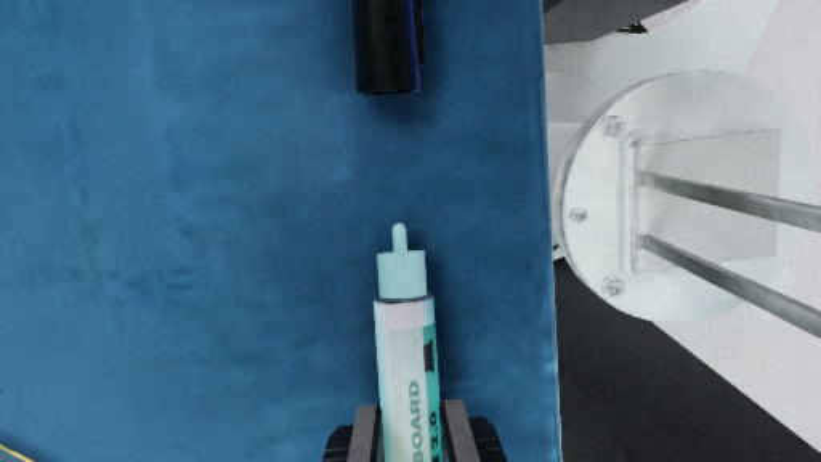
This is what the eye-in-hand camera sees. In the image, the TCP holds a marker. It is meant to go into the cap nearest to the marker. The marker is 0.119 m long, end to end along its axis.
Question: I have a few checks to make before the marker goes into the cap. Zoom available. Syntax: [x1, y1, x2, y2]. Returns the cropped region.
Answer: [110, 0, 570, 460]
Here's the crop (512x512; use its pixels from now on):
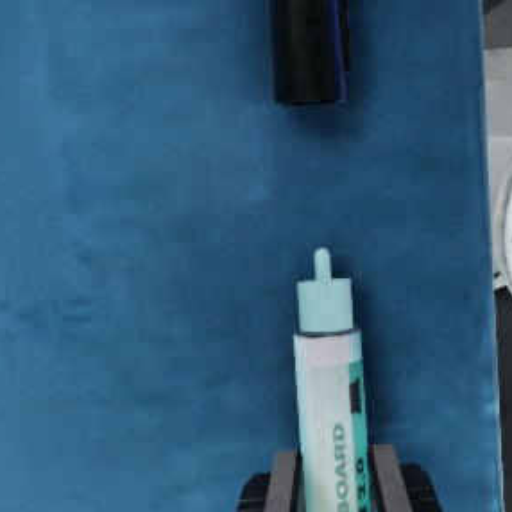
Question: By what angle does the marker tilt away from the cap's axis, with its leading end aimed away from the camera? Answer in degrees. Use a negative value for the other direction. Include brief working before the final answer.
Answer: Leading end at (321, 248)
50 mm back along its center line: (335, 455)
If it were straight, that would be at (335, 437)
The difference has a component of 22.4 px closer to the camera
At about 2.2 px/mm, that's 22.4 / 2.2 = 10.2 mm
Its tail end leans asin(10.2 / 50) = 12° that way, so its leading end points farther from the camera
Answer: +12
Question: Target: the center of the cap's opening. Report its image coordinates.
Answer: (309, 103)
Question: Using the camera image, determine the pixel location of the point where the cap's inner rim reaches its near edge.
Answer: (309, 101)
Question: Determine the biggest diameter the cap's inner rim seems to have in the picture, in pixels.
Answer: 61
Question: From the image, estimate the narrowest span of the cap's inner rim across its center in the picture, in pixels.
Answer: 4
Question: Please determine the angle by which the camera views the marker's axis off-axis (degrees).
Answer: 90
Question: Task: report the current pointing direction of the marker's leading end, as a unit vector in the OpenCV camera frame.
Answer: [-0.06, -1.00, -0.01]
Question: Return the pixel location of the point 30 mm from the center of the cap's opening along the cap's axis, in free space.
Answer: (319, 233)
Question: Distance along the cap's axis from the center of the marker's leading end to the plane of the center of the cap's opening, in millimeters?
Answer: 33.5 mm
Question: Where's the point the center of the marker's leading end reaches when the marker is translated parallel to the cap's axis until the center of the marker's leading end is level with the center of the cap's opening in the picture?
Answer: (311, 102)
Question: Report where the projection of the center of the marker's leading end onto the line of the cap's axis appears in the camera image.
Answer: (320, 247)
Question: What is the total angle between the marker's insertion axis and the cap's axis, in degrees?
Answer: 12
